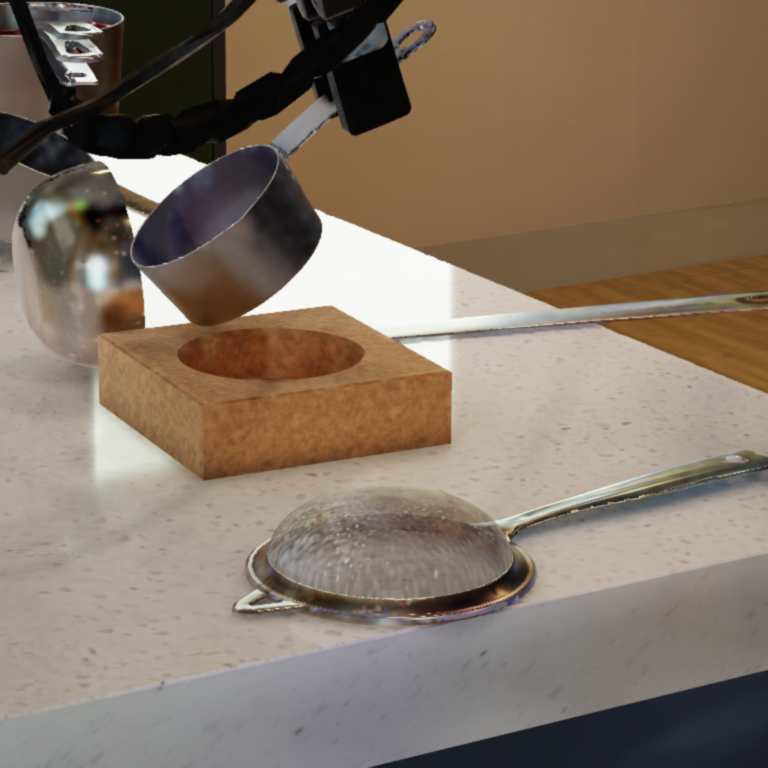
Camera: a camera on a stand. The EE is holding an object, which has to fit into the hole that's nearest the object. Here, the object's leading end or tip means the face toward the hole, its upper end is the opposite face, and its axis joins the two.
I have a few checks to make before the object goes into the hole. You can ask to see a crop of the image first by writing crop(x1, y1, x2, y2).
crop(70, 160, 400, 490)
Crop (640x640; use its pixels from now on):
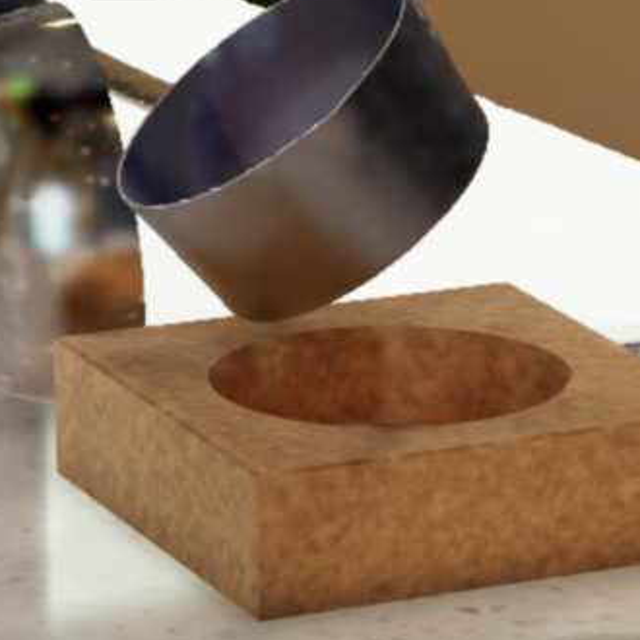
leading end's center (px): [360, 215]
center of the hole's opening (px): [390, 374]
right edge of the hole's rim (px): [572, 374]
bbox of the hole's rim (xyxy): [209, 325, 569, 427]
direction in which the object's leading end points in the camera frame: [0.56, 0.72, 0.42]
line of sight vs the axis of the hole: 74°
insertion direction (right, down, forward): [-0.01, 0.96, 0.29]
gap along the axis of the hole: 21 mm
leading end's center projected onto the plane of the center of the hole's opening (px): [361, 345]
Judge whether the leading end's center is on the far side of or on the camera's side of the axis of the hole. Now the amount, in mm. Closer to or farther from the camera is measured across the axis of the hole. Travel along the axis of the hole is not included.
17 mm to the far side
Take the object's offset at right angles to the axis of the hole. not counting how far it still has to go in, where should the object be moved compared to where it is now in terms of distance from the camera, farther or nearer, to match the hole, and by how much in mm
nearer, 17 mm
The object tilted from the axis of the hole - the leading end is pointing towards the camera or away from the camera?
away
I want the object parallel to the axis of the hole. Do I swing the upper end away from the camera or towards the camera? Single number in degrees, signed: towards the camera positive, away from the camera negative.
-12
